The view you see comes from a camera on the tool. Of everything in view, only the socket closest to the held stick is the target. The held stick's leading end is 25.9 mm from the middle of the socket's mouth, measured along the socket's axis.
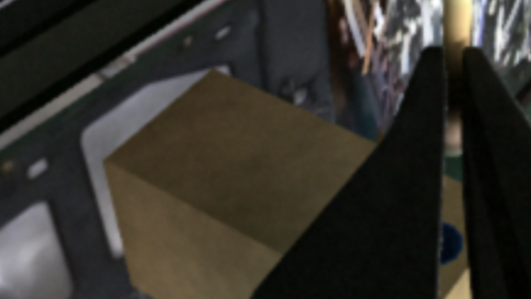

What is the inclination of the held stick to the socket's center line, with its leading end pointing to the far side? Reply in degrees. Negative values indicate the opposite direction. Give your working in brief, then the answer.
If it were straight, the held stick would be seen about 45° from end-on
It's seen about 51° from end-on
Its rear end leans 51 - 45 = 6° to the far side, so its leading end points to the near side
Final answer: -6

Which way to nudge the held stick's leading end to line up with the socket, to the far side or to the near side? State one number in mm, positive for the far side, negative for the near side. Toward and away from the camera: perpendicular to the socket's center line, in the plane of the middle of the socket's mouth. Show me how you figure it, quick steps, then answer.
Leading end at (451, 148), socket at (434, 242)
Gap along the axis ≈ 25.9 mm
Pushed straight in, it lands at (447, 244)
Its miss has a component of 1.1 px to the near side
Scale that way ≈ 4.07 px/mm
Offset = 1.1 / 4.07 = 0.3 mm
Final answer: 0.3
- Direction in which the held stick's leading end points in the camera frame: [-0.02, 0.86, 0.52]
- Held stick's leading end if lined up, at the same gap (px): (437, 146)
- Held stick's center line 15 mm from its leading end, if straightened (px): (453, 84)
